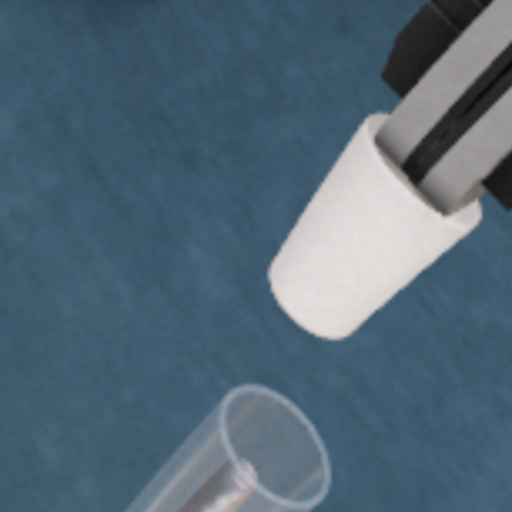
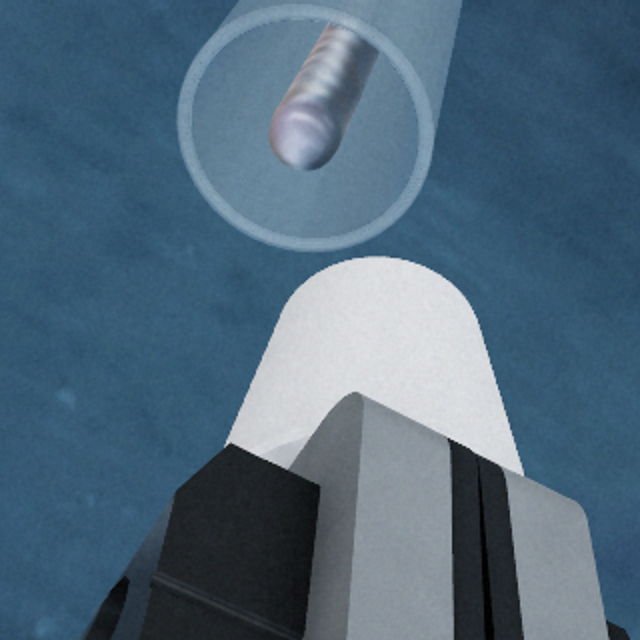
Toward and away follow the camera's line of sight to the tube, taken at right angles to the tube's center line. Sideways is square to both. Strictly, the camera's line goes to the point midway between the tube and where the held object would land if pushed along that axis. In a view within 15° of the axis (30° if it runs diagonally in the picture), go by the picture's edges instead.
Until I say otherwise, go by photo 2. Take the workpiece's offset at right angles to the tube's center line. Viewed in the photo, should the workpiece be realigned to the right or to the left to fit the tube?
Left

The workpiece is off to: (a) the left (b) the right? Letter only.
b

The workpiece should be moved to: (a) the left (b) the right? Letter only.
a

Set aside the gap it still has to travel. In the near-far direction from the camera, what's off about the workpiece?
It's too far from the camera.

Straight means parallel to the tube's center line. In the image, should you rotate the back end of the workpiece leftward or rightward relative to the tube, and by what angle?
Leftward, 5°
